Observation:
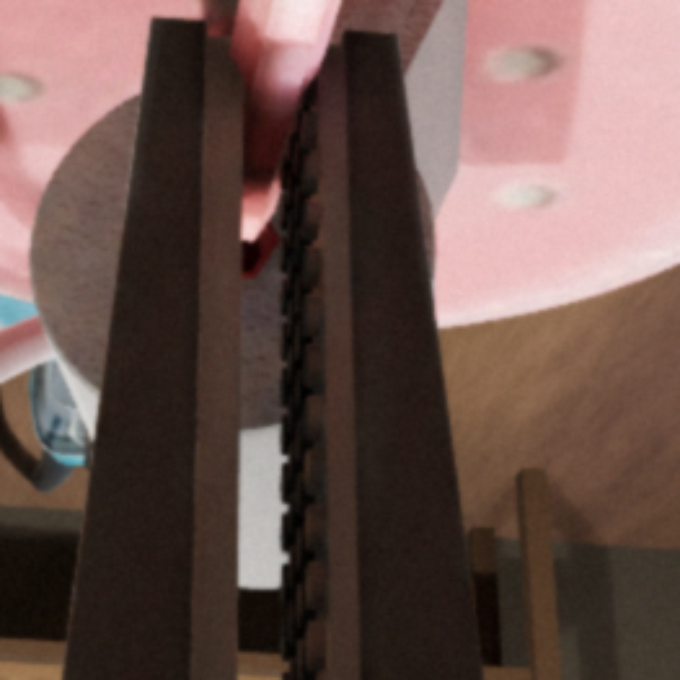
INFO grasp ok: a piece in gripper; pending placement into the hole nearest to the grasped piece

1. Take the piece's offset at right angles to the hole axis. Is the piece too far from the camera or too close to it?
Too far from the camera, by 2 mm.
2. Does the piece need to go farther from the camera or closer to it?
Closer to the camera, by 2 mm.
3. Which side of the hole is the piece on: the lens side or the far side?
the far side
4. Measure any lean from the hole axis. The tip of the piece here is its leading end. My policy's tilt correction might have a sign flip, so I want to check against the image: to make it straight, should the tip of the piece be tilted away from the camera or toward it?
The tip should be tilted toward the camera.
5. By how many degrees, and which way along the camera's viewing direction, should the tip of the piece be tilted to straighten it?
8° toward the camera
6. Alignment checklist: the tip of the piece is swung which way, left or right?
left
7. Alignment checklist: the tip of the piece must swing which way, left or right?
right
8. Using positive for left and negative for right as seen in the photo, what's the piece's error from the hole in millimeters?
-1 mm
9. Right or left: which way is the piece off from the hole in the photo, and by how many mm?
Right, 1 mm
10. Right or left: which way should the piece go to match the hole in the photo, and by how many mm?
Left, 1 mm
